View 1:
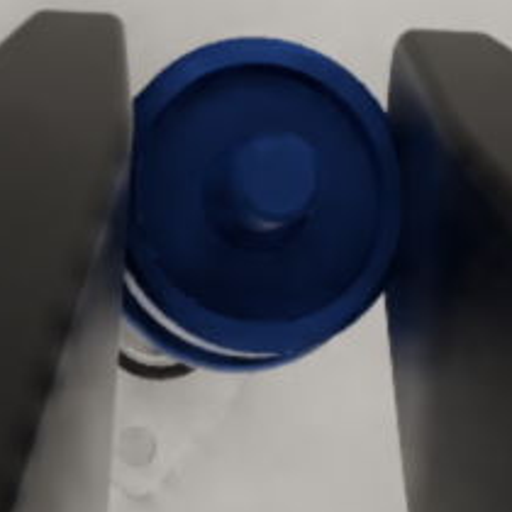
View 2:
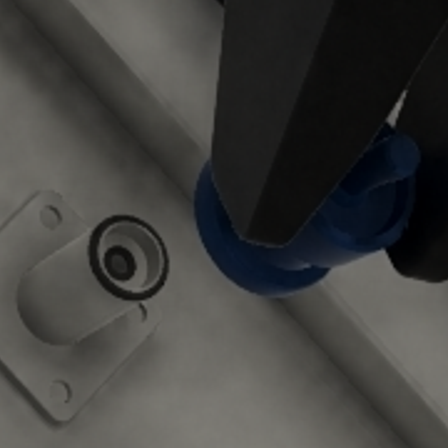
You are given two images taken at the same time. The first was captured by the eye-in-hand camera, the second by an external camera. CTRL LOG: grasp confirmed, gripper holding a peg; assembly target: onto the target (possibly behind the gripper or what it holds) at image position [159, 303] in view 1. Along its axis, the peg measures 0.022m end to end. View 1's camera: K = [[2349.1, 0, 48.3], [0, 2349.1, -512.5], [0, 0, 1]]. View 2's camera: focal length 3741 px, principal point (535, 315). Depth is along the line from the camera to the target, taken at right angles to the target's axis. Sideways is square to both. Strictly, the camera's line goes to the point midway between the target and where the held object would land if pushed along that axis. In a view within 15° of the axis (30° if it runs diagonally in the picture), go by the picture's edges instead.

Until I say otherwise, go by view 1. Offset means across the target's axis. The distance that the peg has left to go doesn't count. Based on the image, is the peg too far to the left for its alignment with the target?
No
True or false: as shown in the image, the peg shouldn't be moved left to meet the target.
False
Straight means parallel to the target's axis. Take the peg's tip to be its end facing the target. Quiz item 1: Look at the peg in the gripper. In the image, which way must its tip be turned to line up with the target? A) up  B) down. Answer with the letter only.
A
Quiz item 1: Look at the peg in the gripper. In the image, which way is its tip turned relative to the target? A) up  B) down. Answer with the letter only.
B
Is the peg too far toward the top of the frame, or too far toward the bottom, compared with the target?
Too far toward the top
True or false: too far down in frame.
False
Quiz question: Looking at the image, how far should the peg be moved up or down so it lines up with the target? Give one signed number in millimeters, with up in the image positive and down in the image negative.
-4 mm
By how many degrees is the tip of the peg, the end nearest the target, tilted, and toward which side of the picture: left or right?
3° to the right
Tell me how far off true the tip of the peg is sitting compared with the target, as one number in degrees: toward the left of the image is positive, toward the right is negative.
-3°
